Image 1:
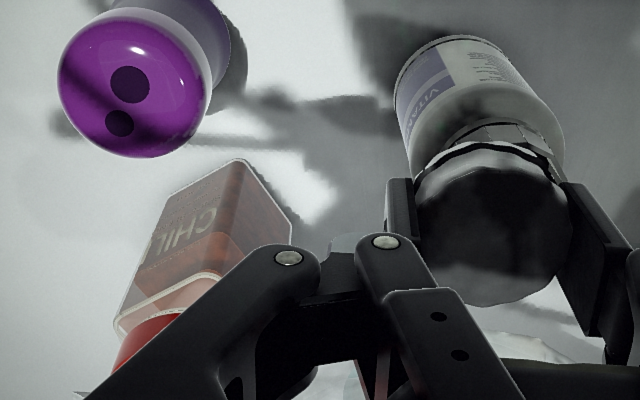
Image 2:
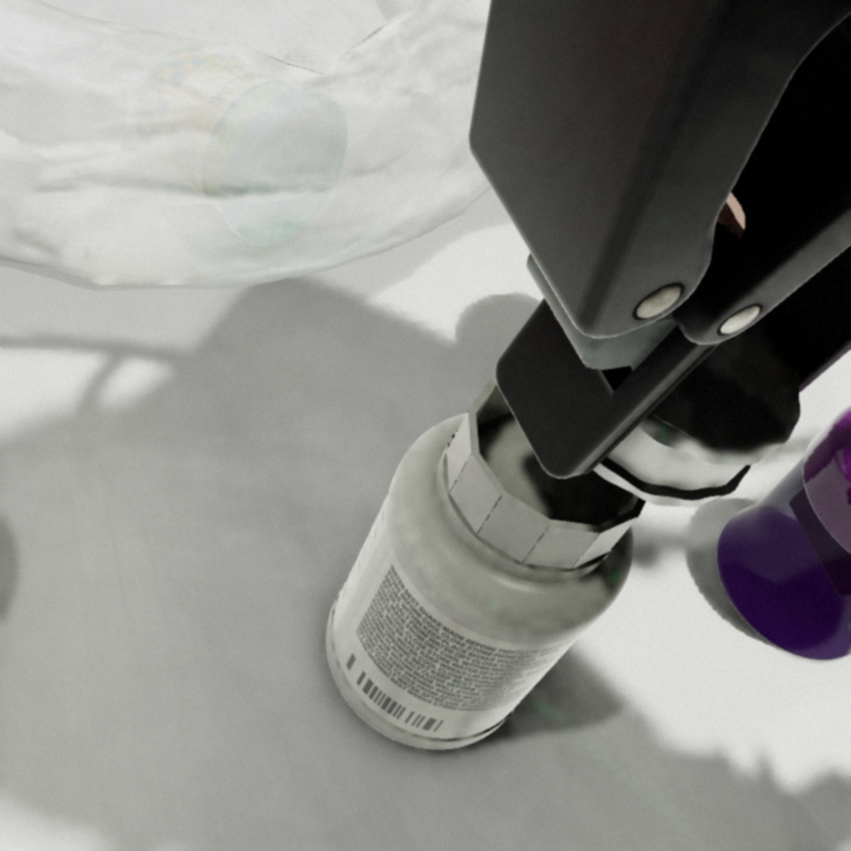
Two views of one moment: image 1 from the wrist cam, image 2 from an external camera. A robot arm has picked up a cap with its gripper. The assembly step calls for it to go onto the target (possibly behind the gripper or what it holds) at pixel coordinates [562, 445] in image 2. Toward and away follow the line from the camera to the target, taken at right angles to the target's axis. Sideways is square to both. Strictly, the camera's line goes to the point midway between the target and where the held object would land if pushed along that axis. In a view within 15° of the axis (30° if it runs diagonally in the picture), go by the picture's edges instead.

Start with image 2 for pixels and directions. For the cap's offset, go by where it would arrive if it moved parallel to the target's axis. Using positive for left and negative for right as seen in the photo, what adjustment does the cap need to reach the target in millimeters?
+6.7 mm

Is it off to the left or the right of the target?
right

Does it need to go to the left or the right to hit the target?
left

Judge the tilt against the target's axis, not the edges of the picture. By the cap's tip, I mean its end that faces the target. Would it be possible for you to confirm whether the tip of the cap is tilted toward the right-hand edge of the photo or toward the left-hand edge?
It is tilted toward the left-hand edge.

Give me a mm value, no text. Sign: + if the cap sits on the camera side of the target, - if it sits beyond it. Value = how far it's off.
-7.3

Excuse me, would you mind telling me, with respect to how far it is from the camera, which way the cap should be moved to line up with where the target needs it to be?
Nearer the camera

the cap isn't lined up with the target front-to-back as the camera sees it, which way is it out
back, away from the camera
